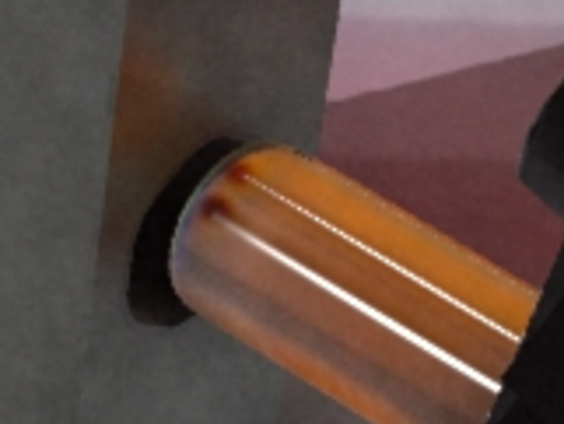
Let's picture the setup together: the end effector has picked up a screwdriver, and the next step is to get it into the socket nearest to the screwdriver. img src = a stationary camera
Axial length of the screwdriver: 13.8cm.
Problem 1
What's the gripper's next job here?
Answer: Tilt the screwdriver's rear end 3° toward the top of the picture and 4° toward the viewer, pivoting on its leading end. Move the screwdriver 2.2 mm toward the bottom of the picture and 1.8 mm away from the viewer. Then push it straight in.

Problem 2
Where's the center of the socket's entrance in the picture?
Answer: [196, 233]

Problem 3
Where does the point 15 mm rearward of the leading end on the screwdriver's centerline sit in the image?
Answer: [366, 302]

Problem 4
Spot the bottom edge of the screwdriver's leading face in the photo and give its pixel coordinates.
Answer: [165, 280]

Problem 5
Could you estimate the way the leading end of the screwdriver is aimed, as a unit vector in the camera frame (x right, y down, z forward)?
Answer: [-0.83, -0.49, 0.28]

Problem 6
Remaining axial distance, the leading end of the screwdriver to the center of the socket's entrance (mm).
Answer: 0.9 mm

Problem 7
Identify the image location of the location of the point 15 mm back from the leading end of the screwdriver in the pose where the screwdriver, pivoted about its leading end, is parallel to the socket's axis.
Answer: [366, 291]

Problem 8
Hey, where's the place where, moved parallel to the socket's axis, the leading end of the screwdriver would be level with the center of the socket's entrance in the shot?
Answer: [200, 202]
